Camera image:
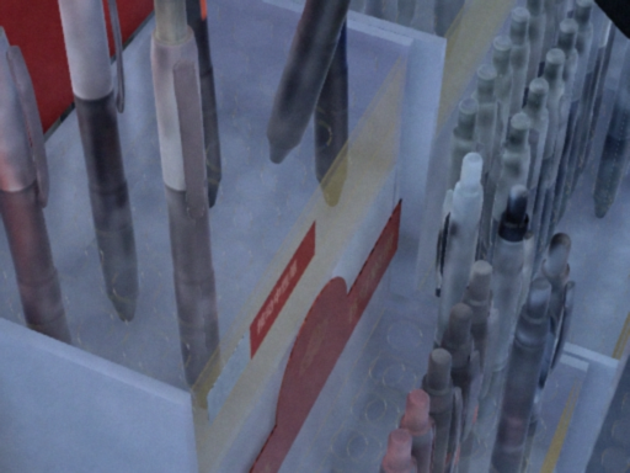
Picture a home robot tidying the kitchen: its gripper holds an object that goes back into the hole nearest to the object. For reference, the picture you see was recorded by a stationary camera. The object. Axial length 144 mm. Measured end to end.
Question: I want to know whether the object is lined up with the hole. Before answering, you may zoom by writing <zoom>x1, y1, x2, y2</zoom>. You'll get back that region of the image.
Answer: <zoom>200, 40, 360, 200</zoom>
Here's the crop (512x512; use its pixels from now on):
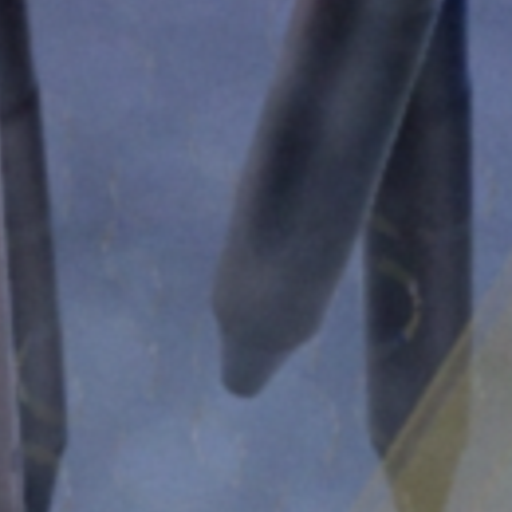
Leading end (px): [240, 385]
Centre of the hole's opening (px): [266, 424]
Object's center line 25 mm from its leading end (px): [295, 220]
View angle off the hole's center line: 44°
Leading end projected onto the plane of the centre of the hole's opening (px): [239, 417]

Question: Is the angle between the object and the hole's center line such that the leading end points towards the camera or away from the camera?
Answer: Away

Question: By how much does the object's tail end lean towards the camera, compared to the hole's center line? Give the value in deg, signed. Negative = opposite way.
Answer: 11

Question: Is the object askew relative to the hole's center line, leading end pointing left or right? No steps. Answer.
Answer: Left

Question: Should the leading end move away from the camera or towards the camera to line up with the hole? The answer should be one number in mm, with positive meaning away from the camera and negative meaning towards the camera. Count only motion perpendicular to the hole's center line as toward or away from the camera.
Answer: -1

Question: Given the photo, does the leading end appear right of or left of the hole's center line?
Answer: Left
